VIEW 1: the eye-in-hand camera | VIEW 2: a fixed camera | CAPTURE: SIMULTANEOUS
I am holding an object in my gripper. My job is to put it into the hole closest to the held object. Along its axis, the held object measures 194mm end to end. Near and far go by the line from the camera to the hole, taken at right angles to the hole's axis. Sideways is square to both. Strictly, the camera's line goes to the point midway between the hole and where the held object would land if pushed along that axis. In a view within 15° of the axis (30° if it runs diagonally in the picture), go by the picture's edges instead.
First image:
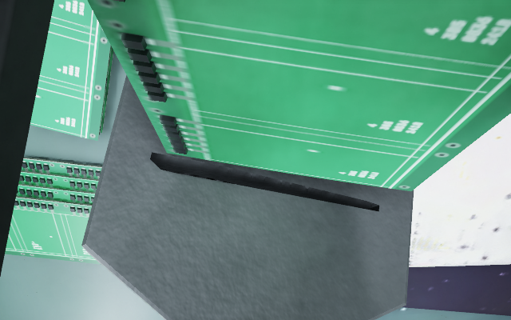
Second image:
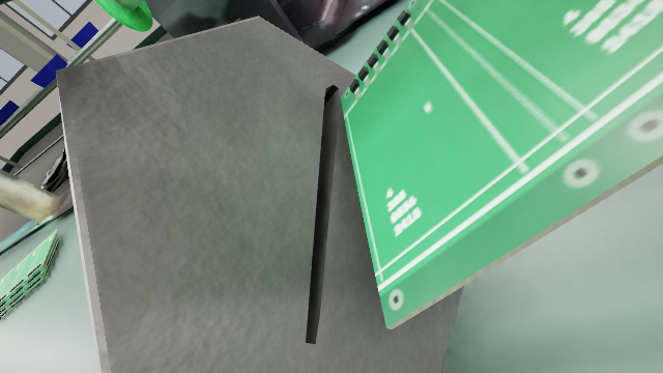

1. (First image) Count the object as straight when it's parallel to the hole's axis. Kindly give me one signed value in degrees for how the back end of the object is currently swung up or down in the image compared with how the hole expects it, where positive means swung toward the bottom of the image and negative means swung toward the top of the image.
-3°
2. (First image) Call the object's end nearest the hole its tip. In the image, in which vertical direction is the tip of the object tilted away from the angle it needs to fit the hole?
Down
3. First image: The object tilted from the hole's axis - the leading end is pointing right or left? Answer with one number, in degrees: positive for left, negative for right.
-15
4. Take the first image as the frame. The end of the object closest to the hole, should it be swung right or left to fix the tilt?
It should be swung left.
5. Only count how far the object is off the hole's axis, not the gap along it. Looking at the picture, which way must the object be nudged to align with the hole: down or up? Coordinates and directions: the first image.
Down
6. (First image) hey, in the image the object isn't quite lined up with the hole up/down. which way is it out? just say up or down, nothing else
up
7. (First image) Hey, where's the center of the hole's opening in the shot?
[271, 183]
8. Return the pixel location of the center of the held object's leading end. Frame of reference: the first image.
[288, 170]
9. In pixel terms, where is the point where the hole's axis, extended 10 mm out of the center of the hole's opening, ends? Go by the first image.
[280, 177]
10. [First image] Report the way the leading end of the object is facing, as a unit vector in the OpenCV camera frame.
[-0.01, 0.31, 0.95]
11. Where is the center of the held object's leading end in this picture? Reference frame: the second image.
[356, 171]
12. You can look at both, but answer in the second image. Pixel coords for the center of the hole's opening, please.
[326, 181]
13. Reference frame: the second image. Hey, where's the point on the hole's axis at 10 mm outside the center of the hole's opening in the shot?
[347, 164]
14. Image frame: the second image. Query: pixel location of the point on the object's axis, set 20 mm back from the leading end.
[409, 112]
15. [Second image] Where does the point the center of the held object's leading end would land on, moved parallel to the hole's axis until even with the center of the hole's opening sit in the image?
[333, 190]
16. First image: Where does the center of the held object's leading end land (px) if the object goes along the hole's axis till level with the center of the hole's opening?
[277, 177]
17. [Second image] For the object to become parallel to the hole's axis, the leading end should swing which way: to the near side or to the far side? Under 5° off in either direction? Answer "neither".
Far side
